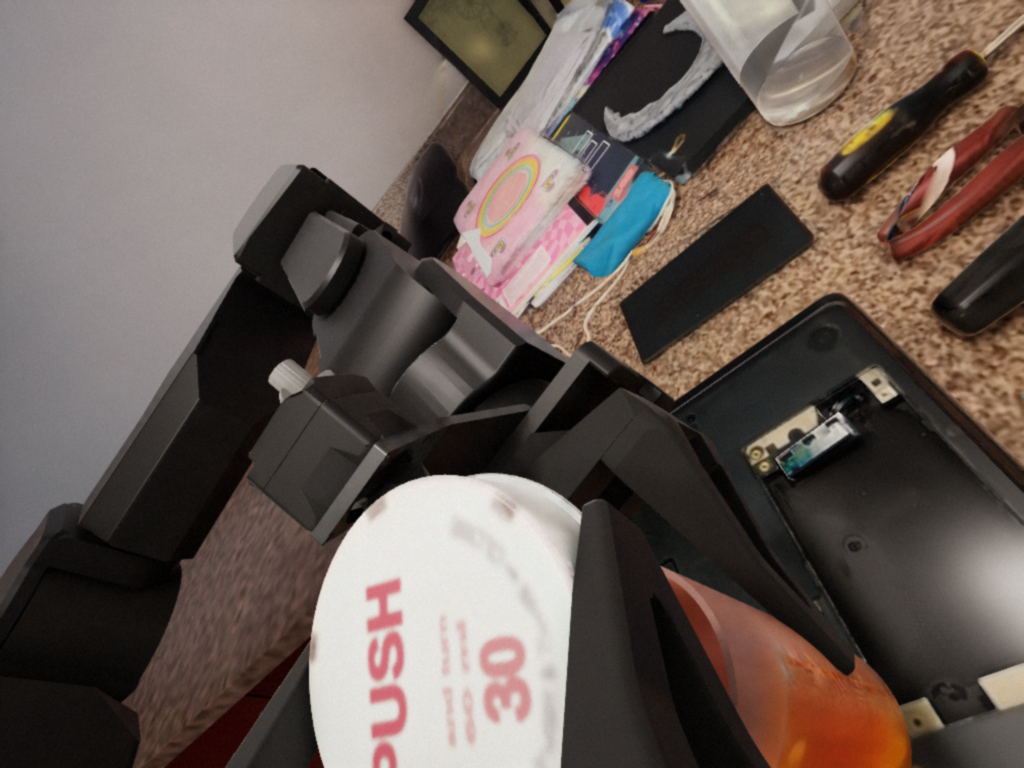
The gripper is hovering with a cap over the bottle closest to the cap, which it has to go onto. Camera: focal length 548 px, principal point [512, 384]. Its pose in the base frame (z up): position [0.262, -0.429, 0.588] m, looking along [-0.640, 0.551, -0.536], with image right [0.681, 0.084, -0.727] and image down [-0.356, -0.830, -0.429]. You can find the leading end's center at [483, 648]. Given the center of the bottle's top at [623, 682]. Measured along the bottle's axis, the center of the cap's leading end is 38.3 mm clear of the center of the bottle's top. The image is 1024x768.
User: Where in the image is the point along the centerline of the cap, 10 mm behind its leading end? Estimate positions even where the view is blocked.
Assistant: [444, 658]
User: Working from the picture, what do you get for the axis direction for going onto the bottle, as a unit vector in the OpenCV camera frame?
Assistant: [0.73, 0.43, 0.54]
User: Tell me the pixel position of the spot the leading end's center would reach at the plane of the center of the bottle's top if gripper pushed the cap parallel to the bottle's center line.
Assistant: [622, 679]
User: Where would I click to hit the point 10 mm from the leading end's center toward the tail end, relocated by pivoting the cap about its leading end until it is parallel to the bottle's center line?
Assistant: [436, 637]
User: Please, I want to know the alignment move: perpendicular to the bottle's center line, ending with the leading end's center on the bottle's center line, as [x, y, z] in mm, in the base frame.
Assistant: [0.2, -0.5, 0.0]
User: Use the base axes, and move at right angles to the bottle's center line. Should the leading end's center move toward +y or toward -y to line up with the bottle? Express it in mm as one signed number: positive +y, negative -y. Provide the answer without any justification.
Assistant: -0.5
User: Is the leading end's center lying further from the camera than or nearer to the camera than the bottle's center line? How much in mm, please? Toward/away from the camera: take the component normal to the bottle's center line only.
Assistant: Further, 0.3 mm
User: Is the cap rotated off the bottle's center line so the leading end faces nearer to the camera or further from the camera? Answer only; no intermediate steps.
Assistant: Further
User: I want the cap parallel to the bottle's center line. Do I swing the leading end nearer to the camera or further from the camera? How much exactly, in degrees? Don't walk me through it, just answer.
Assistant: Nearer, 15°
